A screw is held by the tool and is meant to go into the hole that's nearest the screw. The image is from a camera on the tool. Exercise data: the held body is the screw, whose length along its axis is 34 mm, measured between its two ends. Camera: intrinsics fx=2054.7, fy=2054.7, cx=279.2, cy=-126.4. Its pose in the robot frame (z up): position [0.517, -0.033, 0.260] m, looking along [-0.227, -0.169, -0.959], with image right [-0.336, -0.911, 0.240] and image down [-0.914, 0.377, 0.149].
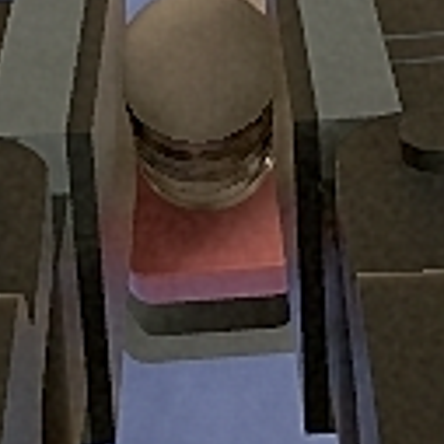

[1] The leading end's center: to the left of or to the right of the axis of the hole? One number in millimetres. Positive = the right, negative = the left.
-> 0
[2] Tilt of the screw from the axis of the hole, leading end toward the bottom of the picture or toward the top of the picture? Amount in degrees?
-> 1 degree up
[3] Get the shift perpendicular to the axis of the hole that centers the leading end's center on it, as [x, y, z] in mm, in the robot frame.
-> [1.5, -0.4, -1.1]
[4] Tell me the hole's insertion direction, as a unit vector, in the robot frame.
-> [-0.58, 0.00, -0.81]
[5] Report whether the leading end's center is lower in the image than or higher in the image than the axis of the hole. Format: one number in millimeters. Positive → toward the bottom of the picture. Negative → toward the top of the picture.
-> 2
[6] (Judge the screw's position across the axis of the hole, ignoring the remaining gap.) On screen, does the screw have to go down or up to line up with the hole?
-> Up
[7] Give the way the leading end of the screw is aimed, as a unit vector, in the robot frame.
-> [-0.57, 0.00, -0.82]
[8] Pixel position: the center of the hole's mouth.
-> [210, 212]
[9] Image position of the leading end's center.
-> [207, 177]
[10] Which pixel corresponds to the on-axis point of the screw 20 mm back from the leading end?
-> [202, 111]
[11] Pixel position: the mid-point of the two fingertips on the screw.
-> [198, 81]
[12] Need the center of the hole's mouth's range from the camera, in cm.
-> 20.3 cm
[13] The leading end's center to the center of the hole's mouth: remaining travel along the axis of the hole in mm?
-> Can't tell exactly from nearly end-on: probably 4 to 26 mm. A side view would help.
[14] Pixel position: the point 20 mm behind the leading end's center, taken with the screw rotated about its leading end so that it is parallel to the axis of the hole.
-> [199, 108]
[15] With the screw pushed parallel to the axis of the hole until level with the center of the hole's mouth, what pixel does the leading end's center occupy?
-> [214, 231]
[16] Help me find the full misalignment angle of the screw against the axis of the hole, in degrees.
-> 1
